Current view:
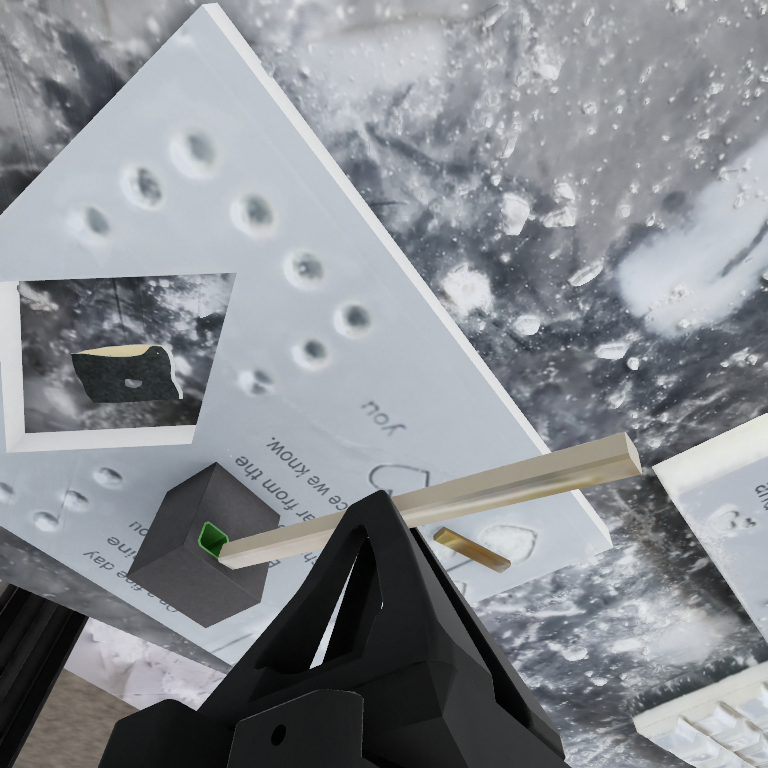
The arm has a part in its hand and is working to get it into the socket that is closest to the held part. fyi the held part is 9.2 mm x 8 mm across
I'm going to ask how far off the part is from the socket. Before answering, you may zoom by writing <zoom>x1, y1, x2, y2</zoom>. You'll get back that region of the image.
<zoom>190, 480, 330, 620</zoom>
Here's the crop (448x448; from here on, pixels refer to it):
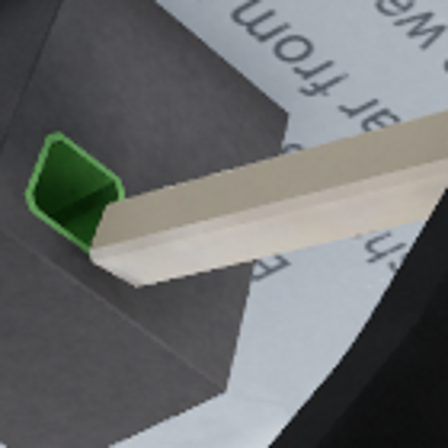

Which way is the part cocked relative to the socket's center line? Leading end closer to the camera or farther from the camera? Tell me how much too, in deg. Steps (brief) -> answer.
Leading end at (125, 244)
50 mm back along its center line: (411, 170)
If it were straight, that would be at (434, 82)
The difference has a component of 48.2 px closer to the camera
At about 4.85 px/mm, that's 48.2 / 4.85 = 9.9 mm
Its back end leans asin(9.9 / 50) = 11° that way, so its leading end points farther from the camera
Answer: 11 deg farther

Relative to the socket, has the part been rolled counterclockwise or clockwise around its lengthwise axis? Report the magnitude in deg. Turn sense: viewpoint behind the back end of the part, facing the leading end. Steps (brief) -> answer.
Across its leading end, its midline runs from (114, 274) to (136, 214)
Matched to the socket, that would run from (112, 272) to (139, 216)
So it's rolled about 6° counterclockwise
Answer: 6 deg counterclockwise

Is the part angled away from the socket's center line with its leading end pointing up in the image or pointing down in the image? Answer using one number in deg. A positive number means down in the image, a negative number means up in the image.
-8

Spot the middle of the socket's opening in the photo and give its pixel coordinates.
(76, 194)

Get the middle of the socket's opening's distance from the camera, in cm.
23.5 cm

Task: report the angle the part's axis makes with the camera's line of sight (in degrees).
38

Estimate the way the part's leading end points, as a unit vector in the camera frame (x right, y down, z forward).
[-0.78, 0.33, 0.53]

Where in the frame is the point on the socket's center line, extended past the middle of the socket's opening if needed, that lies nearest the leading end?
(100, 181)

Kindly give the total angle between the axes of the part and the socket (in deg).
14
